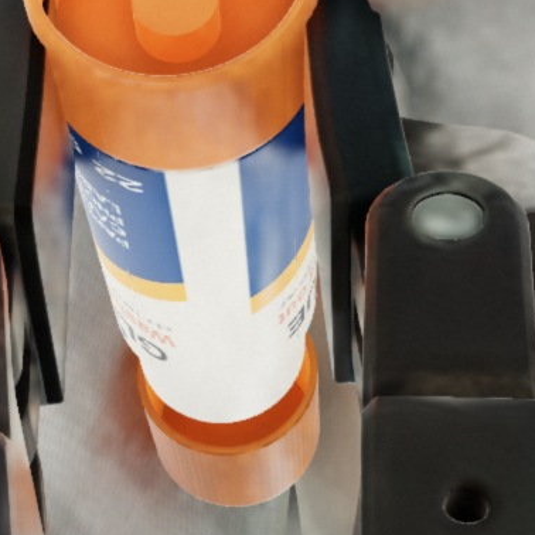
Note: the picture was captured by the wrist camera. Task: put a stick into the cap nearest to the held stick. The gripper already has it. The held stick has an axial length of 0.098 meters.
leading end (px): [221, 342]
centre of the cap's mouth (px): [227, 368]
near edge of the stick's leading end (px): [234, 421]
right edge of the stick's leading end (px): [303, 329]
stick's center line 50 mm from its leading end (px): [201, 190]
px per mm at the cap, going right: 6.8
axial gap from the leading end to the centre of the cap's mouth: 12.7 mm
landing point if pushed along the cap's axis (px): [227, 378]
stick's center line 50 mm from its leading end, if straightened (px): [191, 161]

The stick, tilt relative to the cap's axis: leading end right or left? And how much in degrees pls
left, 1°

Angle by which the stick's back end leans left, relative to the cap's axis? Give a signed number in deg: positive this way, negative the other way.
-1

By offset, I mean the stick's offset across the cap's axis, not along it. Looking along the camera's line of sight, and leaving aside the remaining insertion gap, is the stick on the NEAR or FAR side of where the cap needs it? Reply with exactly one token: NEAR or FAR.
NEAR

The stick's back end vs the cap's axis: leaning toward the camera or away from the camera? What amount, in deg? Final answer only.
toward, 4°

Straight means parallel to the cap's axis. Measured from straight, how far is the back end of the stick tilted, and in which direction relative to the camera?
4°, toward the camera
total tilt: 5°
